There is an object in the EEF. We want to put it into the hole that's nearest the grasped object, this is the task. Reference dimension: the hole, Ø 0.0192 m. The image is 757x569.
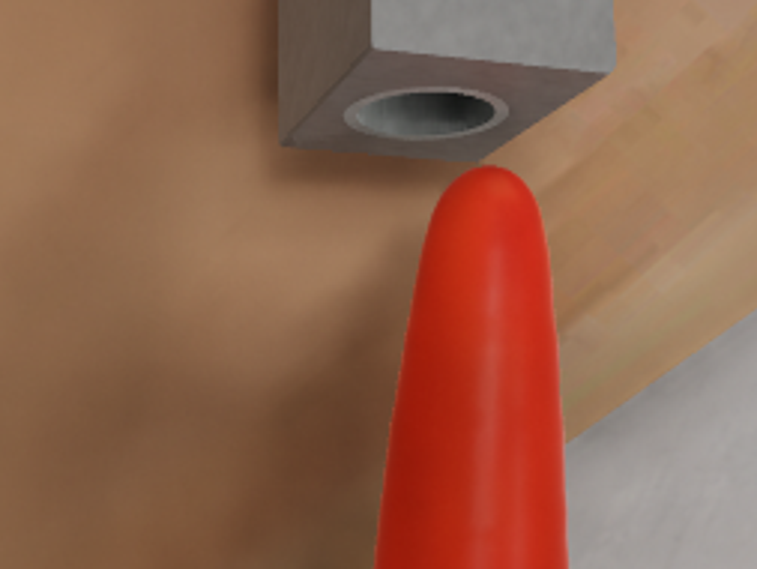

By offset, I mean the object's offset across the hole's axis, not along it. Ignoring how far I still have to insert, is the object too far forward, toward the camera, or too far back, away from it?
It's too far forward.

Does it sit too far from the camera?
No.

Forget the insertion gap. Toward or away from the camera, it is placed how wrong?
Too much toward the camera

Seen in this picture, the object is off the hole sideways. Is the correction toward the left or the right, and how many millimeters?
Toward the left, 8 mm

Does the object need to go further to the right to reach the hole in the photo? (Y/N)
N

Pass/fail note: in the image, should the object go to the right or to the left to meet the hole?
To the left

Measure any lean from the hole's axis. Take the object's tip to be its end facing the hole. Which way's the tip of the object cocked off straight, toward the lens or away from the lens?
Toward

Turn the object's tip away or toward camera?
away
